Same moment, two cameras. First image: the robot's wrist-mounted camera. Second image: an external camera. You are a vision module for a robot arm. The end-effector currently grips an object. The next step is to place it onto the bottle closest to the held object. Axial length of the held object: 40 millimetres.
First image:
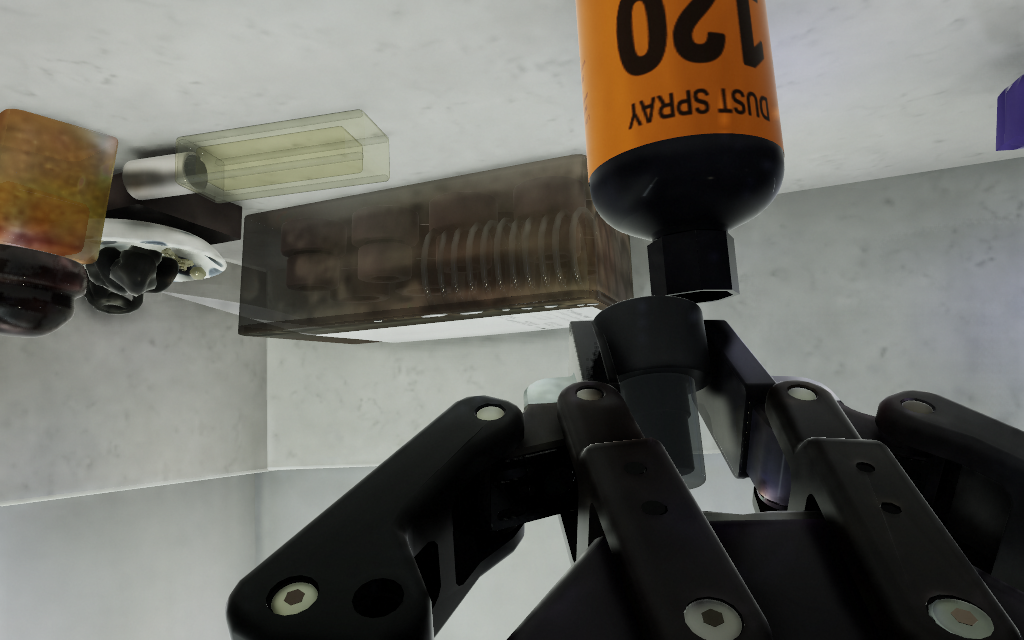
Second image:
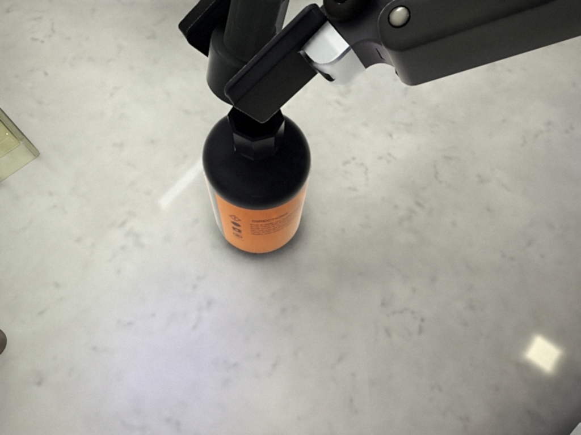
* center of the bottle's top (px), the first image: (695, 297)
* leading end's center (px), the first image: (646, 318)
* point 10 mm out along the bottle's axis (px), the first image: (699, 338)
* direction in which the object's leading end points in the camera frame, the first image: [-0.03, -0.91, 0.41]
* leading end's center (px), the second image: (241, 82)
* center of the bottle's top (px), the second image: (255, 116)
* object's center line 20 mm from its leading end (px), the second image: (251, 37)
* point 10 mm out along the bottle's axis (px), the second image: (255, 100)
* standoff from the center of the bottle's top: 5 mm
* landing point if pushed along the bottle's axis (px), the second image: (242, 90)
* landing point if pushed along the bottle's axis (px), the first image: (644, 299)
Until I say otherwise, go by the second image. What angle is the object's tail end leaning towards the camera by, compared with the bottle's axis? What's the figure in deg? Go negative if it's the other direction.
-9
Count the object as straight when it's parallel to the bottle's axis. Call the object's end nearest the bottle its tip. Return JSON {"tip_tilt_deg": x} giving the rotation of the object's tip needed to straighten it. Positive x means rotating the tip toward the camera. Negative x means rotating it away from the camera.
{"tip_tilt_deg": -9}
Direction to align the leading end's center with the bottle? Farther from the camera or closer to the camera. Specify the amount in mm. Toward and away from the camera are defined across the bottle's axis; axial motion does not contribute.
12 mm closer
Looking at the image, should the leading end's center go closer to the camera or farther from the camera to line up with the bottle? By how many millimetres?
12 mm closer
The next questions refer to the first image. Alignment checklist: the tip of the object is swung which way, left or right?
left
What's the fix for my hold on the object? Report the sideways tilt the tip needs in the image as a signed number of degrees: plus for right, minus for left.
3°
